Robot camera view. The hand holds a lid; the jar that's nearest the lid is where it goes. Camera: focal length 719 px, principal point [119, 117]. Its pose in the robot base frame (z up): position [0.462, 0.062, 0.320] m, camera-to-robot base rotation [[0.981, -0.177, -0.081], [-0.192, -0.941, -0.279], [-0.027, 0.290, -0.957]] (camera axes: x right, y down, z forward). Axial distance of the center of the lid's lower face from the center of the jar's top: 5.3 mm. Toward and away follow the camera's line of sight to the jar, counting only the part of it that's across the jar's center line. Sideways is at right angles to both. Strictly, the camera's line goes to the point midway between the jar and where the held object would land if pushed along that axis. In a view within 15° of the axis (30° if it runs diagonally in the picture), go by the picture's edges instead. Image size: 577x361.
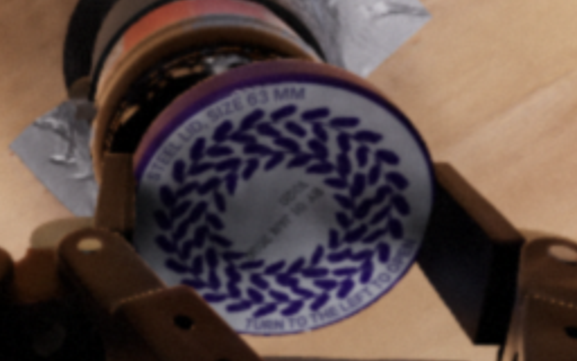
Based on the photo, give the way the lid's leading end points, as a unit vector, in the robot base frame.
[0.01, 0.16, -0.99]
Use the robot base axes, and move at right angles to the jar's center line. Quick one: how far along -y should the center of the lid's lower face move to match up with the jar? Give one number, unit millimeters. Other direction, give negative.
-1
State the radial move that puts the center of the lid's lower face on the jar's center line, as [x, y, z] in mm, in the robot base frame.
[-8.2, 0.9, 0.0]
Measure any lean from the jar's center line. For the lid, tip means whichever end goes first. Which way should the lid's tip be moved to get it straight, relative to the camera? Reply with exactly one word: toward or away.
away
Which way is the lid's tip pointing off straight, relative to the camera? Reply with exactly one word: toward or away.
toward
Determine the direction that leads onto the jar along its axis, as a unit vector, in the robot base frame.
[0.00, 0.00, -1.00]
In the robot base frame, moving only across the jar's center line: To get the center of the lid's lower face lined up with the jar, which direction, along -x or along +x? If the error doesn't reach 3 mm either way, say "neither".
-x
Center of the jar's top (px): [232, 187]
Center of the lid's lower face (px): [272, 194]
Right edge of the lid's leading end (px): [418, 145]
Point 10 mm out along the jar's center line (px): [238, 205]
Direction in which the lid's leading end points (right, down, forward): [0.01, -0.44, 0.90]
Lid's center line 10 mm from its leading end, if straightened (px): [280, 213]
